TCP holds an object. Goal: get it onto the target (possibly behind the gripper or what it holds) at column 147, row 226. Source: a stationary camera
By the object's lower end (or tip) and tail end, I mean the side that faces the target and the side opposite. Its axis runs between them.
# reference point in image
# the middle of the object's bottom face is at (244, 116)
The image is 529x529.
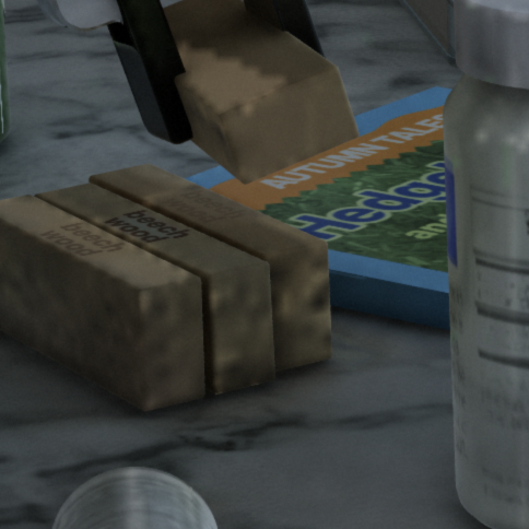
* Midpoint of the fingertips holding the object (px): (239, 107)
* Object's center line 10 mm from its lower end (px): (229, 71)
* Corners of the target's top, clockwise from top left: (30, 193), (91, 181), (271, 260), (206, 275)
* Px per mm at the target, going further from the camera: 1.4
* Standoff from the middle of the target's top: 25.9 mm
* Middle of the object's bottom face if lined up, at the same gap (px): (139, 104)
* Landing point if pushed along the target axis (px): (250, 241)
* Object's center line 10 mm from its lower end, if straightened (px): (241, 67)

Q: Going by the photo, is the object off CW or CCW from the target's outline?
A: It's off 13° CW.

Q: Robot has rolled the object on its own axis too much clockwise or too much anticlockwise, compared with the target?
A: clockwise

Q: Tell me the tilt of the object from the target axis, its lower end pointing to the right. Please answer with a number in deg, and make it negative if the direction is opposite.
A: 14

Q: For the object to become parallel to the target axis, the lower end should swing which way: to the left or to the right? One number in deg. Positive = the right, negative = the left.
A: -14

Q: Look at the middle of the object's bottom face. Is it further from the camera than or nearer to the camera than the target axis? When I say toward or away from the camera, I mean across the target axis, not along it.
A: Nearer

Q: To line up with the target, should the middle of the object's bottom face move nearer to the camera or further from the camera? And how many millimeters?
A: Further, 14.4 mm

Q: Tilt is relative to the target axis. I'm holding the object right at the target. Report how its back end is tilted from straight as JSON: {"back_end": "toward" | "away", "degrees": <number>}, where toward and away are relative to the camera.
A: {"back_end": "toward", "degrees": 5}
